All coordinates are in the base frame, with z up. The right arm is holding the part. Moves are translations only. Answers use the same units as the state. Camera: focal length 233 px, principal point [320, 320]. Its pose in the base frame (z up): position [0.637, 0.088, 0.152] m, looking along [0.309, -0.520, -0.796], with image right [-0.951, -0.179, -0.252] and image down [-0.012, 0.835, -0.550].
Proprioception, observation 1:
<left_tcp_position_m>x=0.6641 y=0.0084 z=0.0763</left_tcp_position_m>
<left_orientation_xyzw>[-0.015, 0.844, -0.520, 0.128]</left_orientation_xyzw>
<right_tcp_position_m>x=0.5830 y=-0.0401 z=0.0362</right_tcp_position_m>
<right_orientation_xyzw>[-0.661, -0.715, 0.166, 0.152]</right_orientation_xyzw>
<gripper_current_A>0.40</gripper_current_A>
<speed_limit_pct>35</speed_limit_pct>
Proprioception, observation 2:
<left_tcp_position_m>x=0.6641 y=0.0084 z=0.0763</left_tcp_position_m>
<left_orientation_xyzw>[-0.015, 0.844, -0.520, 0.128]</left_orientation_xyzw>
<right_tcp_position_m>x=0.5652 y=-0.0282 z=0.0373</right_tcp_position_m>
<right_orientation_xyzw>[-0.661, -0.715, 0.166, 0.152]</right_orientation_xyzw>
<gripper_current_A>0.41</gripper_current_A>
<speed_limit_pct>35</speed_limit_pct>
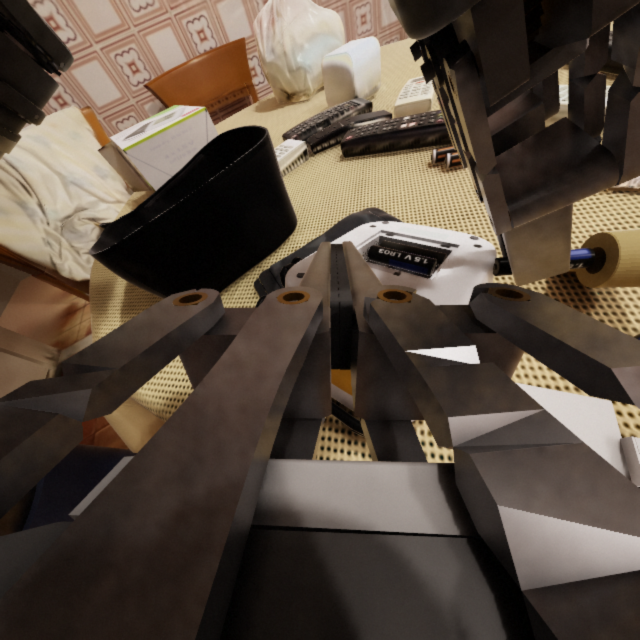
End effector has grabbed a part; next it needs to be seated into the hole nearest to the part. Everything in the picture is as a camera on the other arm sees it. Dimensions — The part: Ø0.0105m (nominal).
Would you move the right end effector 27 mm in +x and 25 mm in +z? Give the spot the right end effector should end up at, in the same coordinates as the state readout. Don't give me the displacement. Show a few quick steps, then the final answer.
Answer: Now at x=0.5652 y=-0.0282 z=0.0373
Move by x=0.0270 y=0.0000 z=0.0250
x: 0.5652 + 0.0270 = 0.5922
y: -0.0282 + 0.0000 = -0.0282
z: 0.0373 + 0.0250 = 0.0623
=> x=0.5922 y=-0.0282 z=0.0623
